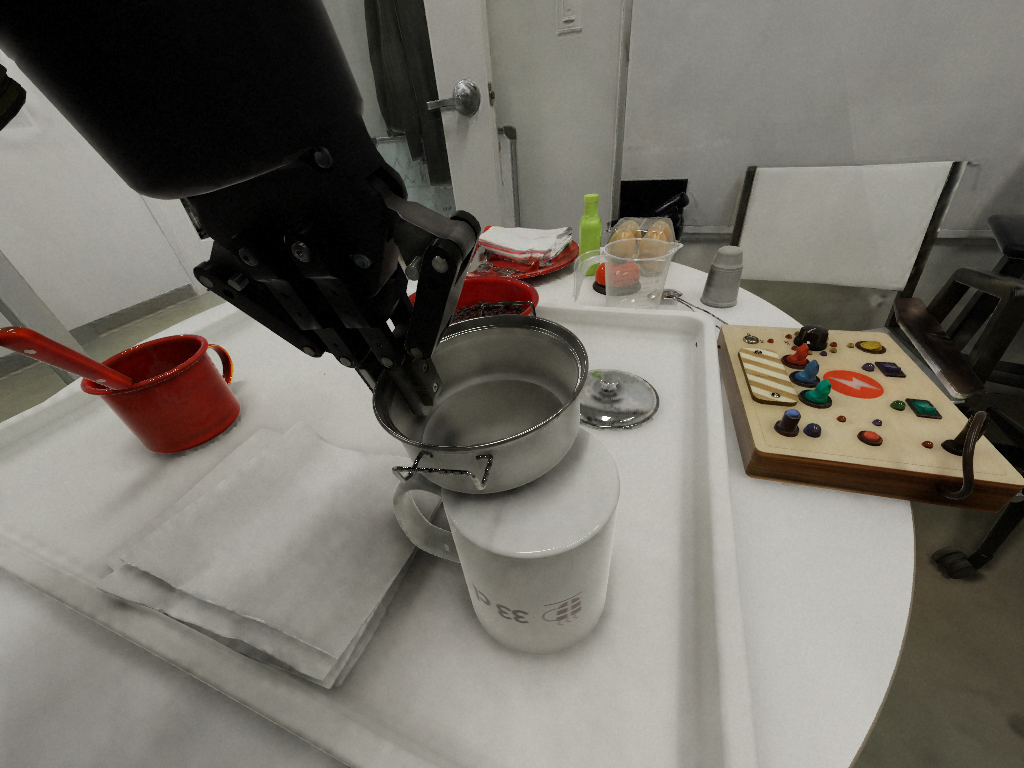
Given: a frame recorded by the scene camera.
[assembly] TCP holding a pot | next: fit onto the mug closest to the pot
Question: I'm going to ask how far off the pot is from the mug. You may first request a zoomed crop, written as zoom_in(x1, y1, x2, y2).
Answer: zoom_in(290, 300, 630, 640)
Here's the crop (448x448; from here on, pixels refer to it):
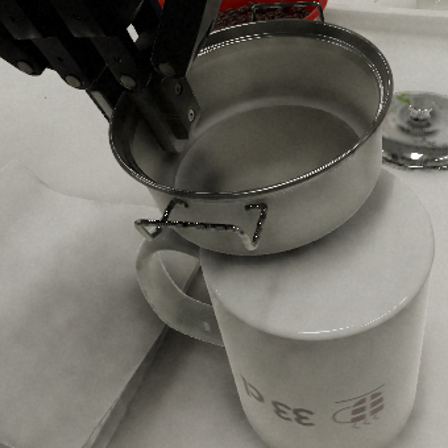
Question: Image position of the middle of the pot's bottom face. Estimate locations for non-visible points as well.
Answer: (269, 166)
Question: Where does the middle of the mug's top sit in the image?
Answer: (314, 227)
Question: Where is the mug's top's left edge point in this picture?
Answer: (198, 241)
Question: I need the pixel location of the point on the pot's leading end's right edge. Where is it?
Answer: (374, 147)
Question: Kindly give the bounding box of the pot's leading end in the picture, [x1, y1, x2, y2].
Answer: [164, 100, 377, 257]
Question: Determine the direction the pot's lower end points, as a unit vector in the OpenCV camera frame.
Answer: [0.16, 0.77, 0.61]
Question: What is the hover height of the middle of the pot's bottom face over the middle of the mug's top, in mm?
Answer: 3.6 mm
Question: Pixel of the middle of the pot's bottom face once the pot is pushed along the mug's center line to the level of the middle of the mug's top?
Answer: (270, 173)
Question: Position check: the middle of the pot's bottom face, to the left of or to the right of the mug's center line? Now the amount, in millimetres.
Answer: left, 14.2 mm
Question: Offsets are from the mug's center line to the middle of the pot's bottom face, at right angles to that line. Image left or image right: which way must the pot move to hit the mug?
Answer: Image right
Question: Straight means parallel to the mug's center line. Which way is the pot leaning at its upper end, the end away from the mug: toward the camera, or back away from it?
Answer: Toward the camera
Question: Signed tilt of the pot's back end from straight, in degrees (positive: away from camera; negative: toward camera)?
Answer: -2°
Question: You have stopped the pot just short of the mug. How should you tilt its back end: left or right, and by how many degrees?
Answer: Right, 5°
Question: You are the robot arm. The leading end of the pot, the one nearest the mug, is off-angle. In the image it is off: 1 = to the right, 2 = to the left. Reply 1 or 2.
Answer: 1
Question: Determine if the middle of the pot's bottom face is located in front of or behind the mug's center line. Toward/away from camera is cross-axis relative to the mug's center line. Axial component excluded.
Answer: behind
